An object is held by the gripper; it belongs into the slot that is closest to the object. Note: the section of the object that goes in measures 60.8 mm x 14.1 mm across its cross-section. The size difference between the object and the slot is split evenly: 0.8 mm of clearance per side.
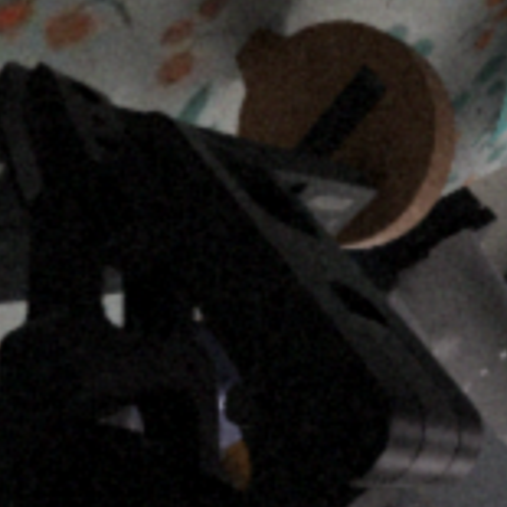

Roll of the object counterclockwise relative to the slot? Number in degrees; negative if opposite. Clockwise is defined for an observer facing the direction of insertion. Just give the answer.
-2

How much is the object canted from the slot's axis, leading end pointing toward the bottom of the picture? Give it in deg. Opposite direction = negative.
1

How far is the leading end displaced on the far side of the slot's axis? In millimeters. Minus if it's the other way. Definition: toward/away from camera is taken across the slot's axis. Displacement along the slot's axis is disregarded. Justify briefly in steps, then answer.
Leading end at [324, 224], slot at [328, 132]
Gap along the axis ≈ 4.5 mm
Pushed straight in, it lands at [329, 224]
Its miss has a component of 13.4 px to the near side
Scale that way ≈ 1.86 px/mm
Offset = 13.4 / 1.86 = 7.2 mm
So: -7.2

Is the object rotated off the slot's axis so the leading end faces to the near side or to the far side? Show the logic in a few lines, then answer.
If it were straight, the object would be seen about 30° from end-on
It's seen about 21° from end-on
Its rear end leans 30 - 21 = 9° to the near side, so its leading end points to the far side
So: Far side

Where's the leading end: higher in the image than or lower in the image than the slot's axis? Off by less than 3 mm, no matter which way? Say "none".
Lower

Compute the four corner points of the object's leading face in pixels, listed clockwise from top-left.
[274, 252], [357, 173], [376, 195], [291, 274]

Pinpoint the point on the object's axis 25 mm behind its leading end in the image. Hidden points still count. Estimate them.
[303, 223]

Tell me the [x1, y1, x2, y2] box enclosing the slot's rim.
[278, 71, 381, 191]

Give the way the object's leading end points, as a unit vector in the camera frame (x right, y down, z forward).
[0.56, 0.01, 0.83]

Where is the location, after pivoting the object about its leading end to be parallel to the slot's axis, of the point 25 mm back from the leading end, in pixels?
[295, 223]
